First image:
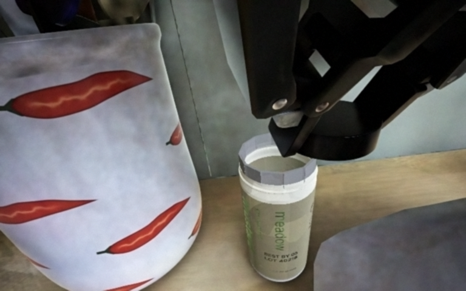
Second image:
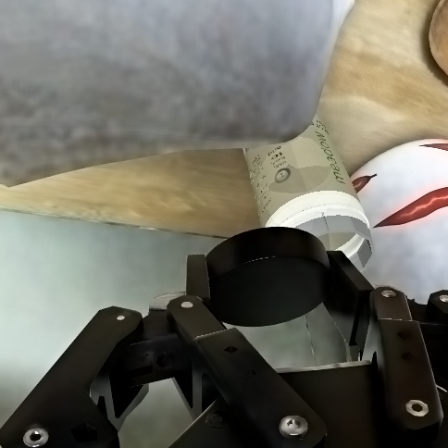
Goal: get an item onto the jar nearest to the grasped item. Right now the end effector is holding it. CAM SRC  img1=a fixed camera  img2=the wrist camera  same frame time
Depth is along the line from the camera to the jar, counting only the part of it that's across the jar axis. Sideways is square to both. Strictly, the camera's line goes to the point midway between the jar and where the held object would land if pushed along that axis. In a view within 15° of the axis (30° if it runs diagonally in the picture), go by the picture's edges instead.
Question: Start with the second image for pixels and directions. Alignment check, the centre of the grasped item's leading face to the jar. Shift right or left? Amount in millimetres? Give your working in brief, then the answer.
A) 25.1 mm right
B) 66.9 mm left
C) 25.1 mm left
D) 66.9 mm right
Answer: Leading end at x=263, y=268, jar at x=326, y=263
Gap along the axis ≈ 4.1 mm
Pushed straight on, it lands at x=262, y=259
Its miss has a component of 60.9 px left
Scale that way ≈ 2.43 px/mm
Offset = 60.9 / 2.43 = 25.1 mm
So: A

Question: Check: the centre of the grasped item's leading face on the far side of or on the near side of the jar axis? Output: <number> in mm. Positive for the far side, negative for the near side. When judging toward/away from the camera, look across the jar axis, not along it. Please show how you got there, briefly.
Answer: The second image: leading end at x=263, y=268, jar at x=326, y=263
The first image: leading end at x=325, y=135, jar at x=276, y=149
Let g be the gap along the axis, d the offset away from the second image's camera, and s the offset to the right in the second image
s ≈ -25.1 mm
In the second image it looks -5.5 mm out along the axis: 0.85 g + 0.53 d + 0.04 s = -5.5
In the first image it looks 28.1 mm across the axis (right is positive): -0.73 d - 0.69 s = 28.1
Solving: g = 3.9 mm, d = -14.8 mm
So: -14.8

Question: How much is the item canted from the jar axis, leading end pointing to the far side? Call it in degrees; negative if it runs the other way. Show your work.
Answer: Leading end at x=263, y=268
10 mm back along its center line: x=268, y=289
If it were straight, that would be at x=268, y=289
The difference has a component of 0.3 px to the near side
At about 1.35 px/mm, that's 0.3 / 1.35 = 0.2 mm
Its tail end leans asin(0.2 / 10) = 1° that way, so its leading end points to the far side
So: +1
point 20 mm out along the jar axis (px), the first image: x=275, y=118
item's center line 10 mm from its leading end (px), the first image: x=327, y=120
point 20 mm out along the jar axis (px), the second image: x=337, y=304
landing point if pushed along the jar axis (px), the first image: x=325, y=141
